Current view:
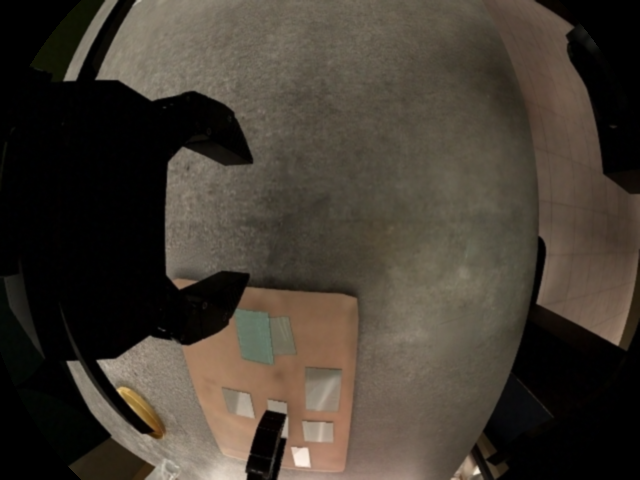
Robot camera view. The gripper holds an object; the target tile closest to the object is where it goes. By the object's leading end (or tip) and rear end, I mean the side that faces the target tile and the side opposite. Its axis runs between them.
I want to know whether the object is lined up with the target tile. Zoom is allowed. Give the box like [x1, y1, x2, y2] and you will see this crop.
[220, 380, 320, 480]
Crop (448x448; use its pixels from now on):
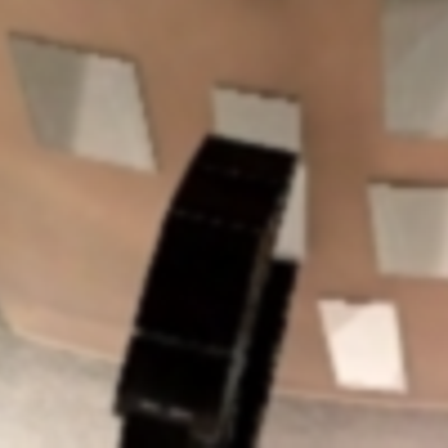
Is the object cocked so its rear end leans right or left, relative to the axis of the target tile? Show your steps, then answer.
Leading end at (263, 204)
10 mm back along its center line: (257, 229)
If it were straight, that would be at (255, 226)
The difference has a component of 2.7 px right
At about 3.27 px/mm, that's 2.7 / 3.27 = 0.8 mm
Its rear end leans asin(0.8 / 10) = 5° that way, so its leading end points left
=> right
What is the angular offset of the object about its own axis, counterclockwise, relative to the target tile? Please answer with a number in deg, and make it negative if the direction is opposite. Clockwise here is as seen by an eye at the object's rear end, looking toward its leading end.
-4
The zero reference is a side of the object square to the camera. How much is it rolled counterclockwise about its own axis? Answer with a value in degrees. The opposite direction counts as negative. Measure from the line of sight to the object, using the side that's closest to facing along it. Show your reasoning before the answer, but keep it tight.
Across its leading end, its midline runs from (220, 195) to (306, 211)
Square to the camera, that would run from (220, 193) to (305, 213)
So it's rolled about 7° counterclockwise
=> +7
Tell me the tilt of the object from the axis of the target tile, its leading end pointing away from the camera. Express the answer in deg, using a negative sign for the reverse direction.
-12
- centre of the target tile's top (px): (261, 179)
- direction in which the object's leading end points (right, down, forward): [0.08, -0.31, 0.95]
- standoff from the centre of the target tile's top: 12.4 mm
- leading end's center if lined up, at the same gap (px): (251, 205)
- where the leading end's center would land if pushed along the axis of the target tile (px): (272, 177)
